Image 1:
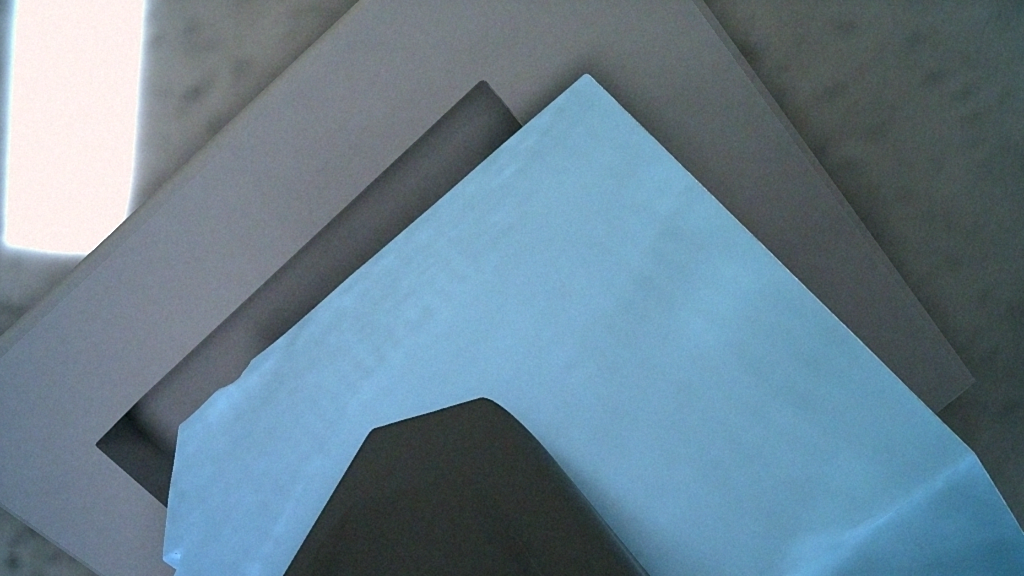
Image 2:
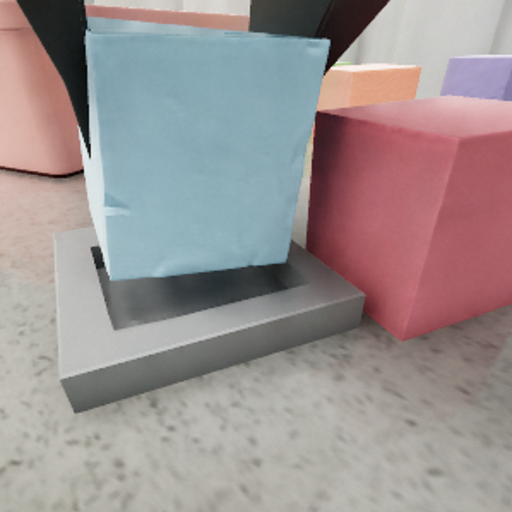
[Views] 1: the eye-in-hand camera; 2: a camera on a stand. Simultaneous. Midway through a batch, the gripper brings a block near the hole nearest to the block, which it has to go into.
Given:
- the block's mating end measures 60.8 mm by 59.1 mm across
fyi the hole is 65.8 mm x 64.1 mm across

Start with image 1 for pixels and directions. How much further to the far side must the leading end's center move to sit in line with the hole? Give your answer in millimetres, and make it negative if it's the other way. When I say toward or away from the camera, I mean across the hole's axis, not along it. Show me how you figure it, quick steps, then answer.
Image 1: leading end at (538, 422), hole at (463, 443)
Image 2: leading end at (180, 234), hole at (188, 263)
Let g be the gap along the axis, d the offset away from image 1's camera, and s the offset to the right in image 1
s ≈ 9.5 mm
In image 1 it looks -0.1 mm out along the axis: 0.51 g + 0.86 d - 0.07 s = -0.1
In image 2 it looks 11.2 mm out along the axis: 0.89 g - 0.09 d + 0.44 s = 11.2
Solving: g = 7.5 mm, d = -3.8 mm
Answer: 3.8

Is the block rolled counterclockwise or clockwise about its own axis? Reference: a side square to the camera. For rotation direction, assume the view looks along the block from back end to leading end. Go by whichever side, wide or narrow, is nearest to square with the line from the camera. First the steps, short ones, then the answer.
Across its leading end, its midline runs from (354, 563) to (738, 269)
Square to the camera, that would run from (304, 507) to (769, 338)
So it's rolled about 22° counterclockwise
Answer: counterclockwise

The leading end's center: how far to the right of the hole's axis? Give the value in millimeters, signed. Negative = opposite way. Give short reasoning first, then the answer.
Leading end at (538, 422), hole at (463, 443)
Gap along the axis ≈ 7.5 mm
Pushed straight in, it lands at (527, 394)
Its miss has a component of 75.3 px right
Scale that way ≈ 7.89 px/mm
Offset = 75.3 / 7.89 = 9.5 mm
Answer: 9.5

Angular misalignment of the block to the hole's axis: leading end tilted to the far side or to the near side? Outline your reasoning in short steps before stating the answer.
If it were straight, the block would be seen about 31° from end-on
It's seen about 38° from end-on
Its back end leans 38 - 31 = 7° to the far side, so its leading end points to the near side
Answer: near side

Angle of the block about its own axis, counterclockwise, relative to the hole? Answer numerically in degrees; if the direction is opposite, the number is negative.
-1
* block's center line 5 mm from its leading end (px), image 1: (547, 447)
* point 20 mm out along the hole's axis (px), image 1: (486, 535)
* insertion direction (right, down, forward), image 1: [-0.17, -0.35, 0.92]
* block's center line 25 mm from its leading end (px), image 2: (180, 165)
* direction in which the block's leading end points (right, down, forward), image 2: [-0.09, 0.78, 0.62]
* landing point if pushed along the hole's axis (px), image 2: (182, 252)

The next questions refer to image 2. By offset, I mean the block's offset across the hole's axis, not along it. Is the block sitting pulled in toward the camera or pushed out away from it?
Pushed out away from the camera, 10.1 mm.

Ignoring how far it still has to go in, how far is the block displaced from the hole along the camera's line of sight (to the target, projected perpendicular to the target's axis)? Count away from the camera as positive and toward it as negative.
+10.1 mm

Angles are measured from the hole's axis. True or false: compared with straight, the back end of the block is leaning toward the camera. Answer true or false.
true

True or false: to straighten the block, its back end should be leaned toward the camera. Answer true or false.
false
